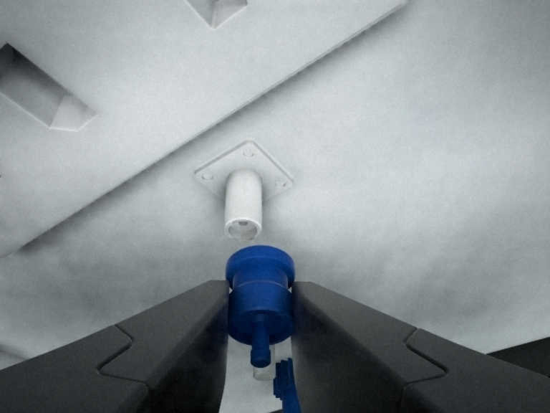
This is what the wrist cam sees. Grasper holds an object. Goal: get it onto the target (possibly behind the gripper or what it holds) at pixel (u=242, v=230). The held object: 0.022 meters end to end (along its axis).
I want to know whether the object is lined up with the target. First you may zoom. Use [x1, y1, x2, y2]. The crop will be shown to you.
[170, 190, 390, 410]
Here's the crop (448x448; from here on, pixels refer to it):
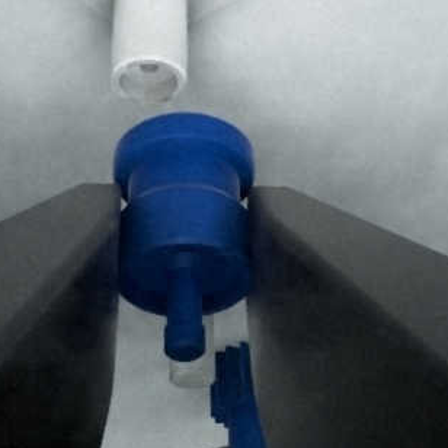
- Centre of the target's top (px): [148, 82]
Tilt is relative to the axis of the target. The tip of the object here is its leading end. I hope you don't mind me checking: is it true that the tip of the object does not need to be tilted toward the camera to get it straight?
No
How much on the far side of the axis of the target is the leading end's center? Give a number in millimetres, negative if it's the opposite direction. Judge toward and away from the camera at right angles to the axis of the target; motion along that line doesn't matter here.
2.4
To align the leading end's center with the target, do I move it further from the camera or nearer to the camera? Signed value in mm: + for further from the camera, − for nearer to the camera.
-2.4
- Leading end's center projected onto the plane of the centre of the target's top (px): [183, 96]
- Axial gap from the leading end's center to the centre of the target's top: 7.7 mm
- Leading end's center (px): [184, 156]
